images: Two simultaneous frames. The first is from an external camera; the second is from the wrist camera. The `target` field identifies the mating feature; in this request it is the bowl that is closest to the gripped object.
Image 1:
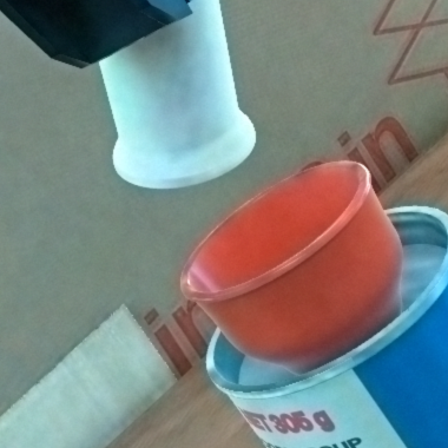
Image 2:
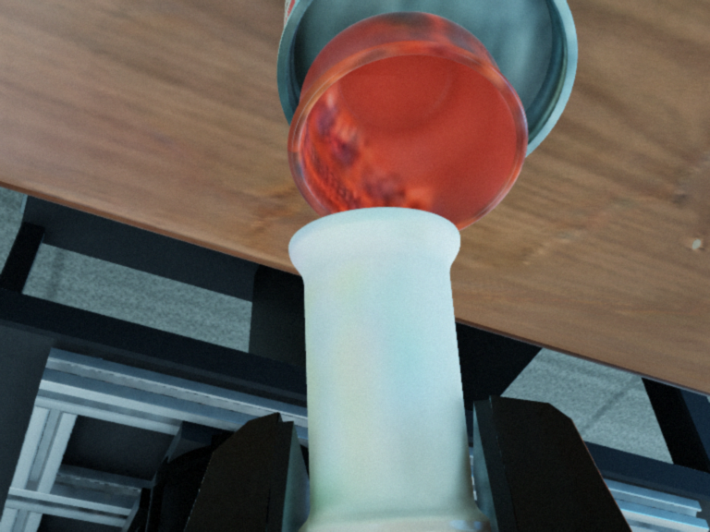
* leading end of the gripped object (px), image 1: (184, 149)
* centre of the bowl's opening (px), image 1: (269, 226)
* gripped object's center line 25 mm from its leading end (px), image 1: (159, 39)
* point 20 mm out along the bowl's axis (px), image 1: (218, 151)
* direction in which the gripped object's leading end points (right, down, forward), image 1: [0.23, 0.81, 0.54]
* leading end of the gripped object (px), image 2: (374, 243)
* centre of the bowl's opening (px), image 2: (408, 154)
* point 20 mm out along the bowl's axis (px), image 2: (417, 219)
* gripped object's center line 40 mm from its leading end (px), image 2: (390, 481)
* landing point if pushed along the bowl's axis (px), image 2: (367, 155)
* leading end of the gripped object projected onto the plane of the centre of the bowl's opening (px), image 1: (253, 248)
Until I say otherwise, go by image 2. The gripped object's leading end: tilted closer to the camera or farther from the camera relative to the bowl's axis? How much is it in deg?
closer, 25.9 deg
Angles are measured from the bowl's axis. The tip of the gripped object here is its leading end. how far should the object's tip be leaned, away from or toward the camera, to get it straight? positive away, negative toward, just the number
+25.9°
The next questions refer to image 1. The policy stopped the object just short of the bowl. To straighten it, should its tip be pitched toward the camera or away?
Its tip should be pitched toward the camera.
